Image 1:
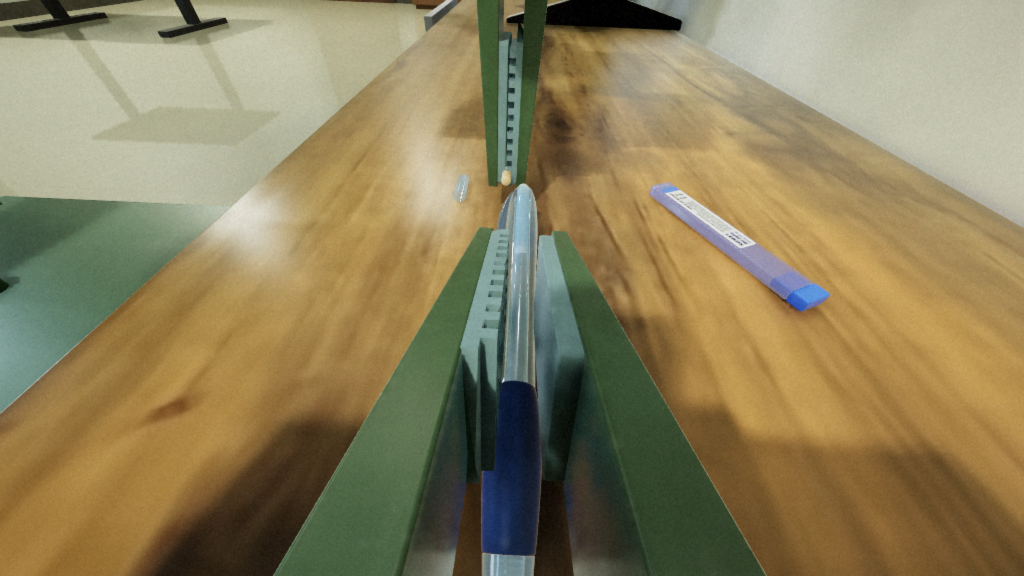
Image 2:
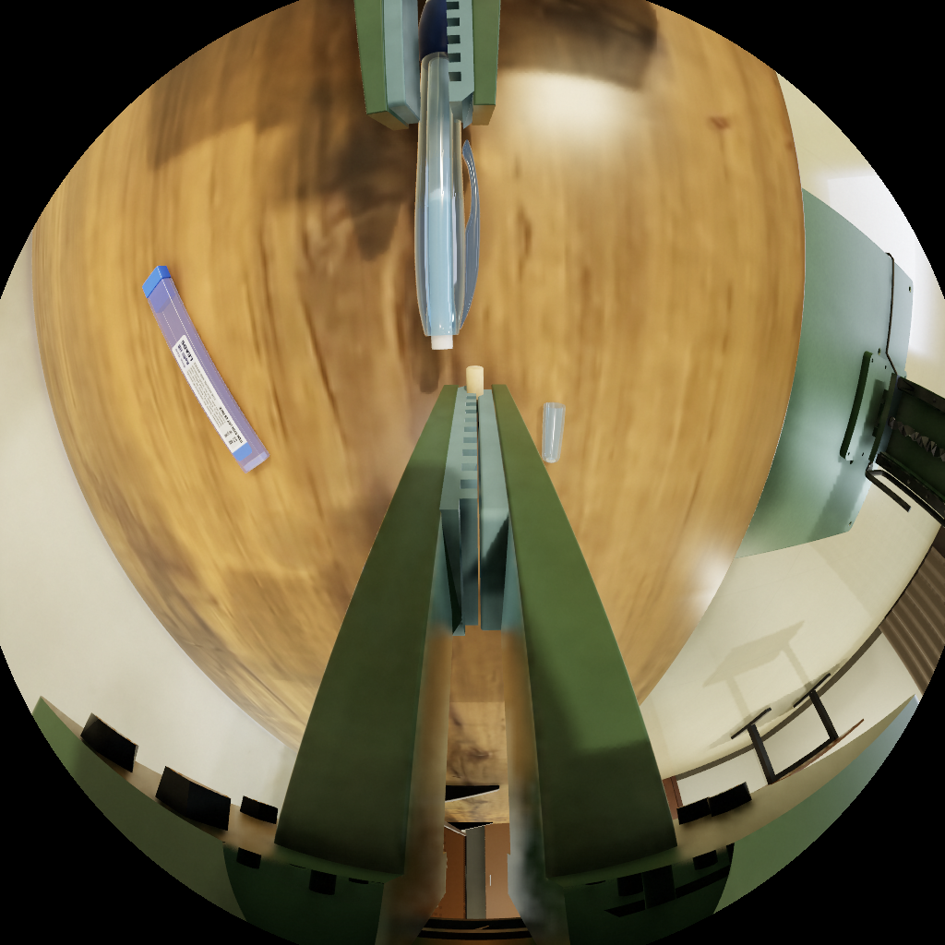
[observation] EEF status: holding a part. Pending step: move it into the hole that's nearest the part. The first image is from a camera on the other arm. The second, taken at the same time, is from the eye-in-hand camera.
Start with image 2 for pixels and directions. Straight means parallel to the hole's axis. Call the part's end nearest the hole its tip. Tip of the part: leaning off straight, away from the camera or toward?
Toward
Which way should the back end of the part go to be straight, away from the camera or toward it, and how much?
Toward the camera, 6 degrees.
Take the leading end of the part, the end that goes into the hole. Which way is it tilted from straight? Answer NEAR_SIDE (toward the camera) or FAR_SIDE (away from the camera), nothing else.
NEAR_SIDE
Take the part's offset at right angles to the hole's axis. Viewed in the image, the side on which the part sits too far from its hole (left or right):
Right
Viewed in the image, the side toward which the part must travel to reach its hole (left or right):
Left
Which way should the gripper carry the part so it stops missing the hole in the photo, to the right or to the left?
It should carry it to the left.
